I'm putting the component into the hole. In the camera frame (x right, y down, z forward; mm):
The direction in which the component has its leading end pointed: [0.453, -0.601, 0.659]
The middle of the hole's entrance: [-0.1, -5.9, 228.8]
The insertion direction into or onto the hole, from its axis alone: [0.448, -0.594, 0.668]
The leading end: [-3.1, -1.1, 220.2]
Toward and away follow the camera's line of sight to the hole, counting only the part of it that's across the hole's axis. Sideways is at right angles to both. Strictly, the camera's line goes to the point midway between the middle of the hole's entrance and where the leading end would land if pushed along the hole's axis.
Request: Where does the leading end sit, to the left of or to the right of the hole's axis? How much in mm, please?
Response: 0 mm

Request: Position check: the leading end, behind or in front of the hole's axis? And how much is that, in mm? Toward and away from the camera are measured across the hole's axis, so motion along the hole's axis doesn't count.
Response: In front, 3 mm

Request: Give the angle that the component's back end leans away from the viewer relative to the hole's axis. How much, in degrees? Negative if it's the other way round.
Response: 1
